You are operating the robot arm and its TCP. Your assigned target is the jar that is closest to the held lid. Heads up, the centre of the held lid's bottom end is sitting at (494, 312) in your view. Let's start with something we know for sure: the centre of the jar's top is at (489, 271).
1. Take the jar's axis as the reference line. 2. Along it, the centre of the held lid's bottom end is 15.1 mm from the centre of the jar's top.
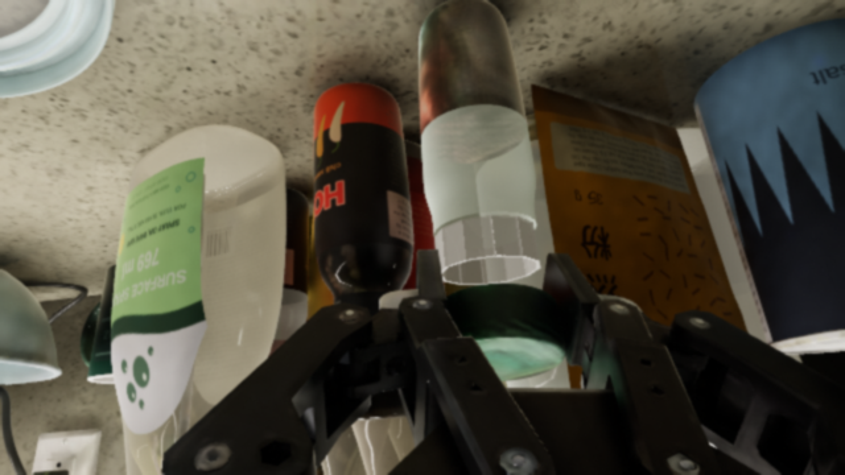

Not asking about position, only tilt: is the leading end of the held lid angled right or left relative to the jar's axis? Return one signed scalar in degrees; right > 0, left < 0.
1.1
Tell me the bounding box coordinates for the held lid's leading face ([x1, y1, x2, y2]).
[433, 281, 557, 336]
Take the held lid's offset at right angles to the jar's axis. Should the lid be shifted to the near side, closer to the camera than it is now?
No
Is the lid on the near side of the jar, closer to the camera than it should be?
Yes
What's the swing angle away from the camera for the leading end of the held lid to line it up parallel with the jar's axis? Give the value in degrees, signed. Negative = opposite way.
-14.2
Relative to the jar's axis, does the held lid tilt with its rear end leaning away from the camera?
no
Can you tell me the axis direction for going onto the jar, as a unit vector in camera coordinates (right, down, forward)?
[-0.07, -0.93, 0.35]
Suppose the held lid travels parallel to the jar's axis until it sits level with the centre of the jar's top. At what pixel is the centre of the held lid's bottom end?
(489, 268)
